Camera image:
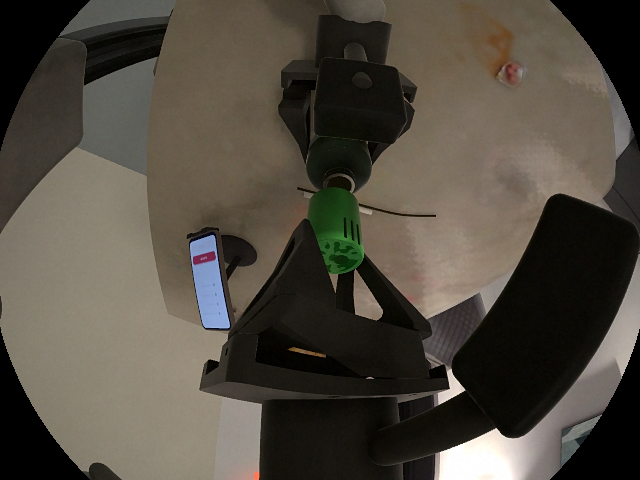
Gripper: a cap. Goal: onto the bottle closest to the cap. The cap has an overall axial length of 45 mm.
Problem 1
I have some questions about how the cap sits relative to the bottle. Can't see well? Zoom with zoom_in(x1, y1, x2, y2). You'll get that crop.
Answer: zoom_in(290, 120, 430, 260)
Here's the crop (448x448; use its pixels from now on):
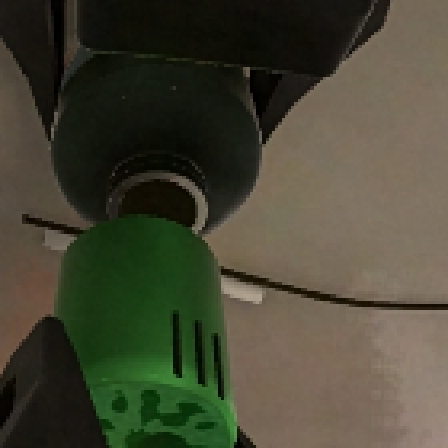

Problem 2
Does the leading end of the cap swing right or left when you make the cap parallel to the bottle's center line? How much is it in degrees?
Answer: 0°

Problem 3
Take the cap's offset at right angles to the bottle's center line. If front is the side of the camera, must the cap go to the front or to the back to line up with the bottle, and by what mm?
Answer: To the back, 2 mm.

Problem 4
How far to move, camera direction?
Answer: 2 mm away from the camera.

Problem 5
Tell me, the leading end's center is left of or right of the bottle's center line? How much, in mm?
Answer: left, 4 mm
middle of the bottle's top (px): (157, 214)
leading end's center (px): (138, 279)
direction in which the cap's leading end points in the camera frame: [0.05, -0.76, 0.65]
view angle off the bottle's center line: 36°
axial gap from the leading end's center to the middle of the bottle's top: 28 mm
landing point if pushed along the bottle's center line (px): (140, 208)
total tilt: 1°
